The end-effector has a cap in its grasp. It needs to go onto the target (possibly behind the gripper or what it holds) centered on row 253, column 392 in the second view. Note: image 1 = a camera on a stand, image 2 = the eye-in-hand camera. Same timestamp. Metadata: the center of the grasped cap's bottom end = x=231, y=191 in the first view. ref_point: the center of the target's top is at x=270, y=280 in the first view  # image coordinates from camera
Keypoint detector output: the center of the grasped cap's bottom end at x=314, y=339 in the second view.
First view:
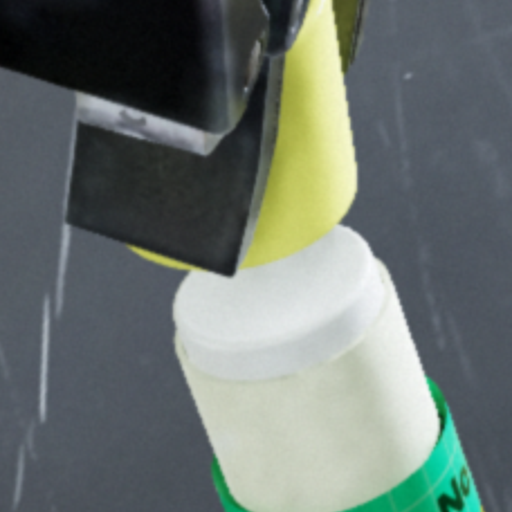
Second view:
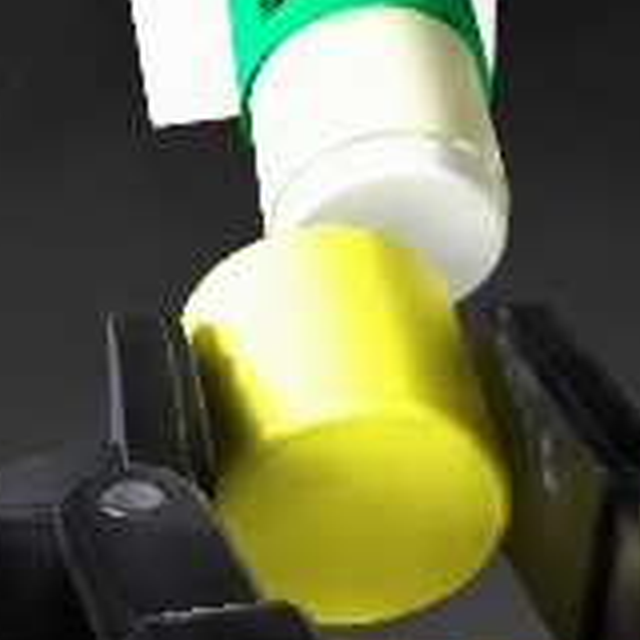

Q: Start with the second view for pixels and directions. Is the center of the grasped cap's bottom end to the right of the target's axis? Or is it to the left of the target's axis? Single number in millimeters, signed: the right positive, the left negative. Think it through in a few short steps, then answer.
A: Leading end at x=314, y=339, target at x=392, y=253
Gap along the axis ≈ 7.0 mm
Pushed straight on, it lands at x=308, y=292
Its miss has a component of 89.8 px to the left
Scale that way ≈ 9.13 px/mm
Offset = 89.8 / 9.13 = 9.8 mm
Answer: -9.8
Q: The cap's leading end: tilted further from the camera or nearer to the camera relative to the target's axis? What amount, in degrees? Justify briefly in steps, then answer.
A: If it were straight, the cap would be seen about 50° from end-on
It's seen about 39° from end-on
Its tail end leans 50 - 39 = 11° nearer to the camera, so its leading end points further from the camera
Answer: 11° further
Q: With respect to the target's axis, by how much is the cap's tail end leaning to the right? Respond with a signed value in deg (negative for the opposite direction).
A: +4
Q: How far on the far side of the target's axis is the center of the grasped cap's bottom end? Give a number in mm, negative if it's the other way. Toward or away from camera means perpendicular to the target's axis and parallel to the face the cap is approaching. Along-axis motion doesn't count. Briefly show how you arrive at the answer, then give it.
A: The second view: leading end at x=314, y=339, target at x=392, y=253
The first view: leading end at x=231, y=191, target at x=270, y=280
Let g be the gap along the axis, d the offset away from the second view's camera, and s the offset to the right in the second view
s ≈ -9.8 mm
In the second view it looks 7.6 mm out along the axis: 0.73 g + 0.68 d + 0.03 s = 7.6
In the first view it looks -0.7 mm across the axis (right is positive): -0.95 d - 0.31 s = -0.7
Solving: g = 7.1 mm, d = 3.9 mm
Answer: +3.9
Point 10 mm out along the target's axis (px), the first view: x=246, y=213
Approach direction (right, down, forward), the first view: [0.28, 0.79, 0.55]
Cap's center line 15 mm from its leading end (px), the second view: x=335, y=429
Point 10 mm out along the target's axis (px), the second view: x=405, y=321
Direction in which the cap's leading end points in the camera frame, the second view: [-0.02, -0.63, 0.77]
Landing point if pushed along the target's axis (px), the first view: x=248, y=237
